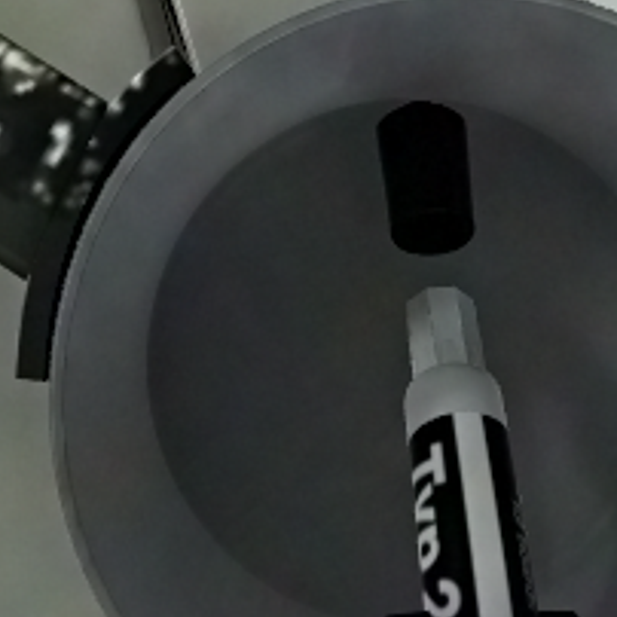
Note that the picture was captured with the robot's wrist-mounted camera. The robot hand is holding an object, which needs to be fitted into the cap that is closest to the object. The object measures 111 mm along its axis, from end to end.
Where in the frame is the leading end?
(439, 310)
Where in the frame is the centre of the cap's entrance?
(432, 233)
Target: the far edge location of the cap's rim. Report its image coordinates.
(434, 252)
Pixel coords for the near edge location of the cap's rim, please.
(430, 213)
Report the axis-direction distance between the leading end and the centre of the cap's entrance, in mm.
14.6
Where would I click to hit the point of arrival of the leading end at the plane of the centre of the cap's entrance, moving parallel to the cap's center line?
(432, 244)
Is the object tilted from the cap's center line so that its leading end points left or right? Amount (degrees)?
2° left
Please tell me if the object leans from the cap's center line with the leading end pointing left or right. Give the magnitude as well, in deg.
2° left
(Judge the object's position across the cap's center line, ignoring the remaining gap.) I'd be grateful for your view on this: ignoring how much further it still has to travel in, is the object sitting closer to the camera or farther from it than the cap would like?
farther
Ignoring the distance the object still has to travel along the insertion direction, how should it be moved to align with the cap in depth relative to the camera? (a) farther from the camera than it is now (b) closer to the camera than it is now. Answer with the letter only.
b
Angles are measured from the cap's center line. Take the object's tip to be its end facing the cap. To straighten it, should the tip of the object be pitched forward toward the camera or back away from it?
The tip should be pitched forward toward the camera.
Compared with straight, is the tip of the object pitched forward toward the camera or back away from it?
The tip is pitched back away from the camera.
